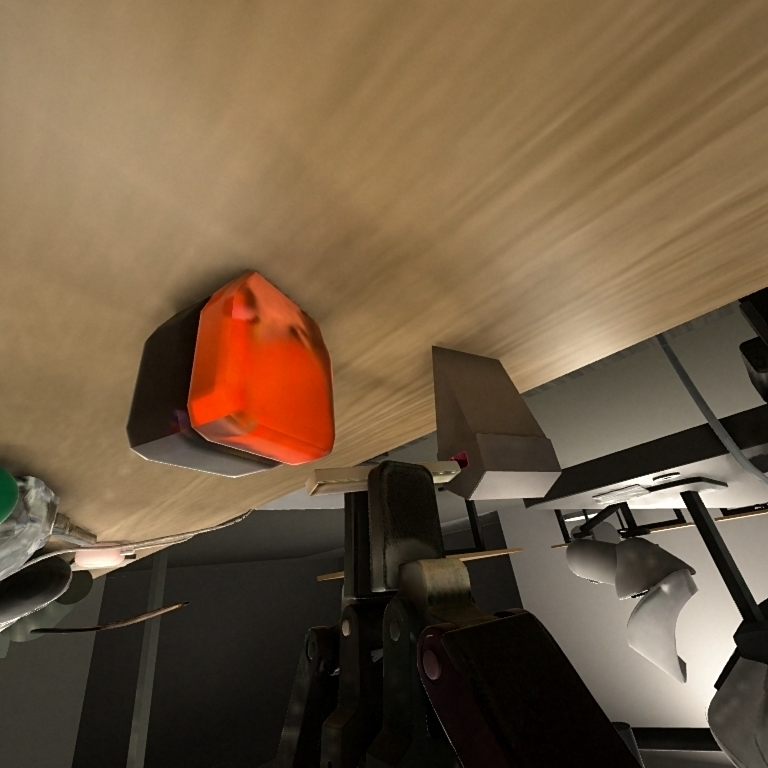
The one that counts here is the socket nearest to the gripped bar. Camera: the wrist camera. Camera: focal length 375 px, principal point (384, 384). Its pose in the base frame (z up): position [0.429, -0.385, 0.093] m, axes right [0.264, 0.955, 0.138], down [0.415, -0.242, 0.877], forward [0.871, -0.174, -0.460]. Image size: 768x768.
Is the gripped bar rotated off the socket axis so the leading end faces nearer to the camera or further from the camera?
further

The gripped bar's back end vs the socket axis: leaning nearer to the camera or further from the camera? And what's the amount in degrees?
3.9° nearer

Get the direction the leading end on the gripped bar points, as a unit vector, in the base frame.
[0.74, 0.67, -0.08]

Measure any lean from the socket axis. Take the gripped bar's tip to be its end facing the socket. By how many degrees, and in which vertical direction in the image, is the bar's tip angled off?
3.7° up

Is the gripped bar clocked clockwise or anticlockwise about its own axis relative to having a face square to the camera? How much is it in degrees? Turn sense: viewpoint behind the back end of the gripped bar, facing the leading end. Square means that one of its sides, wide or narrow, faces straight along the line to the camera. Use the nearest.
26.2° anticlockwise

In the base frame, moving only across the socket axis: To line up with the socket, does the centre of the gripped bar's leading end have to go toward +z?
no

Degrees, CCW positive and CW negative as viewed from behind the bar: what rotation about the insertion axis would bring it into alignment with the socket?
-13.1°

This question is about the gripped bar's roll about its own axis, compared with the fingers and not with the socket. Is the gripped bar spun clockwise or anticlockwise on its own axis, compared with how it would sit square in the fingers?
anticlockwise
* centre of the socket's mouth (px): (458, 462)
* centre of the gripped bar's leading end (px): (452, 471)
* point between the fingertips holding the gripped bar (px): (386, 471)
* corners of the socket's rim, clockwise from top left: (449, 459), (465, 451), (468, 465), (452, 472)
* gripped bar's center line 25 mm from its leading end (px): (401, 475)
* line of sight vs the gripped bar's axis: 45.7°
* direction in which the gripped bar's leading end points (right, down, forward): [0.82, 0.07, 0.56]
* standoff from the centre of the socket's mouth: 3.3 mm
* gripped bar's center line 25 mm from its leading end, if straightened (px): (398, 470)
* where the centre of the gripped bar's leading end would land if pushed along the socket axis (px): (458, 471)
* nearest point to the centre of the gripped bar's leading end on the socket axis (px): (452, 462)
